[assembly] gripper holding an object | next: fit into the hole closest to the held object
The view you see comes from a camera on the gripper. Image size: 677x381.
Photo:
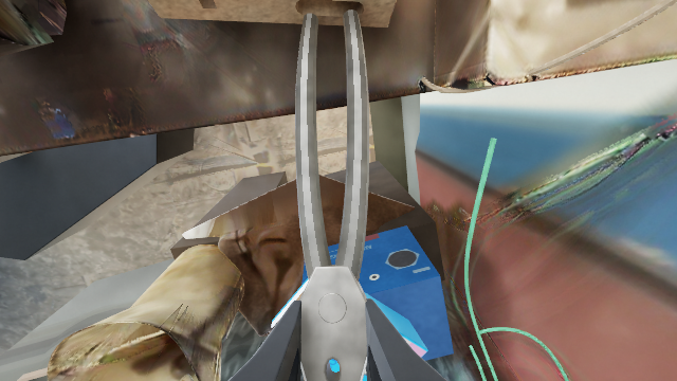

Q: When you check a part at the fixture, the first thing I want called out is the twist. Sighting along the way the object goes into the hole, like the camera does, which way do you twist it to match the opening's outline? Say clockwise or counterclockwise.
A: clockwise
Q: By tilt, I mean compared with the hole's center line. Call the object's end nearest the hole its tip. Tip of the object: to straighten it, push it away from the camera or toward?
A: Toward
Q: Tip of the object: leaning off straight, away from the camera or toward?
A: Away
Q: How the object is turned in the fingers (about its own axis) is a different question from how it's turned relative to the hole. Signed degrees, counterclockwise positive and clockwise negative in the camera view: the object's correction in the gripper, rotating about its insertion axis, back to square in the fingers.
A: -6.5°
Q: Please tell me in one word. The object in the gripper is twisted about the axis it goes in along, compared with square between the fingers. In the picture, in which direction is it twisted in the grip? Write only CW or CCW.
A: CCW
